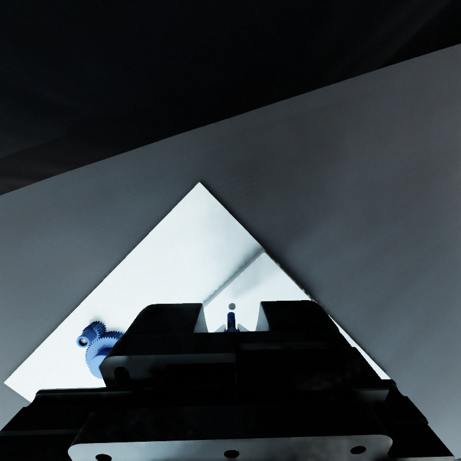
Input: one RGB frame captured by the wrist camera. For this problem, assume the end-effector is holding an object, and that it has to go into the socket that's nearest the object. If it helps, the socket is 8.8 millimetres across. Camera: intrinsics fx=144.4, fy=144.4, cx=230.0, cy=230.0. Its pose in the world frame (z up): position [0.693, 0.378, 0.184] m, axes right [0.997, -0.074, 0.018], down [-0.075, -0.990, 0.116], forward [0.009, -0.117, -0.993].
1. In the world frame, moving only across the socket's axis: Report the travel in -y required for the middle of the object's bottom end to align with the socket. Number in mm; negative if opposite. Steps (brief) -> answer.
Move right ≈ 1.6 mm, along [1.00, -0.04, 0.00]
Move away from the camera ≈ 3.6 mm, along [-0.04, -1.00, 0.00]
y: 1.6 × -0.04 + 3.6 × -1.0 = -3.7 mm
So: 3.7

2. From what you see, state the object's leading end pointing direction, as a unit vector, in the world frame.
[0.01, 0.16, -0.99]

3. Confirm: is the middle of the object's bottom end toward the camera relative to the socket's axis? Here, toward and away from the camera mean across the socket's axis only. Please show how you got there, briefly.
Leading end at [231, 314], socket at [232, 306]
Gap along the axis ≈ 18.8 mm
Pushed straight in, it lands at [230, 303]
Its miss has a component of 2.8 px toward the camera
Scale that way ≈ 0.77 px/mm
Offset = 2.8 / 0.77 = 3.6 mm
So: yes

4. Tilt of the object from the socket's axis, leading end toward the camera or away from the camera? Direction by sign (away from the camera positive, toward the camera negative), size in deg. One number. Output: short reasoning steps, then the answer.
If it were straight, the object would be seen about 37° from end-on
It's seen about 46° from end-on
Its tail end leans 46 - 37 = 9° away from the camera, so its leading end points toward the camera
So: -9

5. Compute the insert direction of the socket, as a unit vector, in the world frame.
[0.00, 0.00, -1.00]

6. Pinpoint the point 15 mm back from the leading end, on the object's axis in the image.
[231, 327]

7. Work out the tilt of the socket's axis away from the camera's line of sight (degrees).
34 deg
